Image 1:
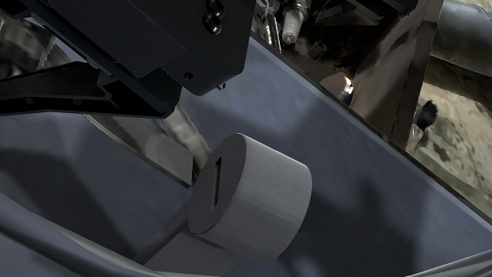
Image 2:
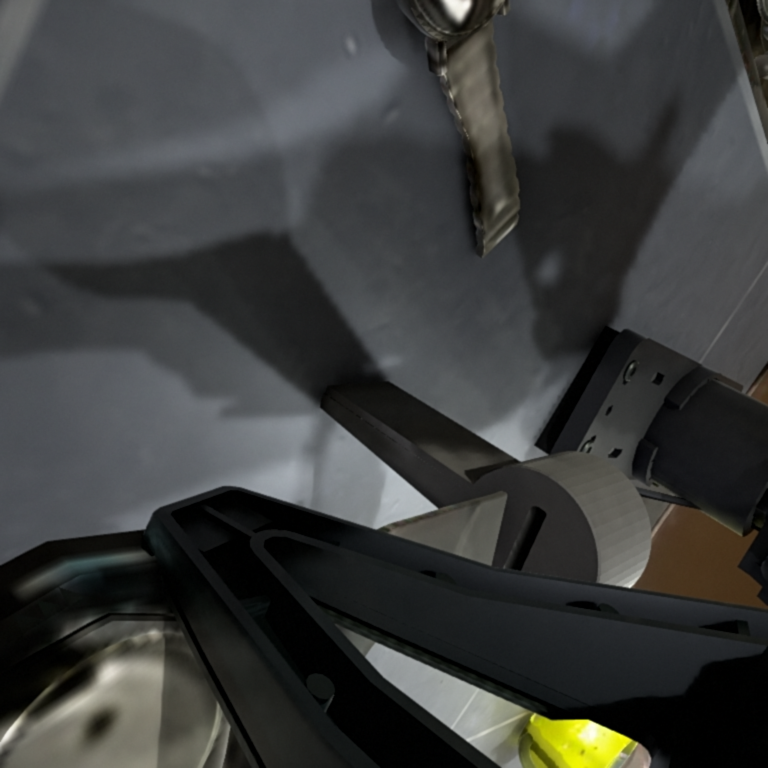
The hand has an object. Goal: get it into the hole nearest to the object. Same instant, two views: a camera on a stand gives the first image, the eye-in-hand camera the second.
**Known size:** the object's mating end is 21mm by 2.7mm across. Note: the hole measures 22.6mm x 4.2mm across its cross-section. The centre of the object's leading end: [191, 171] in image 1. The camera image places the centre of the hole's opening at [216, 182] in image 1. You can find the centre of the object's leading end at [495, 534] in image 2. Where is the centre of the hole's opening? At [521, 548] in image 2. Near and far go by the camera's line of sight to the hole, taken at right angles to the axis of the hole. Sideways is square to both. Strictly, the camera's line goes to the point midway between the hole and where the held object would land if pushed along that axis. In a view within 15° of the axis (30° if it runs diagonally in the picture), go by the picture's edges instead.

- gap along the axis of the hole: 8.1 mm
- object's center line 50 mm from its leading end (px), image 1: [68, 101]
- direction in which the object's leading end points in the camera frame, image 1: [0.80, 0.47, 0.38]
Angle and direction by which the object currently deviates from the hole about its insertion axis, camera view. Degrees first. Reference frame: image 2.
13° counterclockwise
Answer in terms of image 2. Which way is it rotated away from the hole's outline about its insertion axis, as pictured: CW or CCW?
CCW
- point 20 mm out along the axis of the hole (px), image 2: [470, 569]
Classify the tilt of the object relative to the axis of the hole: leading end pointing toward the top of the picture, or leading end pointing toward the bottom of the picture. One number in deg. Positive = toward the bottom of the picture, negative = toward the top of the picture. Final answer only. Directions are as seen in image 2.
-1
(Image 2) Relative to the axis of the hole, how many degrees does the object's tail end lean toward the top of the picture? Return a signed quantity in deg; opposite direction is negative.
-1
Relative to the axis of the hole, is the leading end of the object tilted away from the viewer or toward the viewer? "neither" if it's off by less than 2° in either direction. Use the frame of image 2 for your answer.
away
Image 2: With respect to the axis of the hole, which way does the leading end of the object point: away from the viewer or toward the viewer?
away
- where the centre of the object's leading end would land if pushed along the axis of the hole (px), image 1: [211, 180]
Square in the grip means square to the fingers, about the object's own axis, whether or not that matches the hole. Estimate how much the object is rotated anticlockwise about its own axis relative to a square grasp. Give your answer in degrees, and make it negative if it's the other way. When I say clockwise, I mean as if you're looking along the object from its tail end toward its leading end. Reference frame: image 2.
15
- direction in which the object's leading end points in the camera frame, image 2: [0.63, -0.04, 0.78]
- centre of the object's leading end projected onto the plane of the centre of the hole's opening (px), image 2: [515, 527]
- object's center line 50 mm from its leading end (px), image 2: [344, 596]
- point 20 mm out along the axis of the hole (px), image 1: [166, 159]
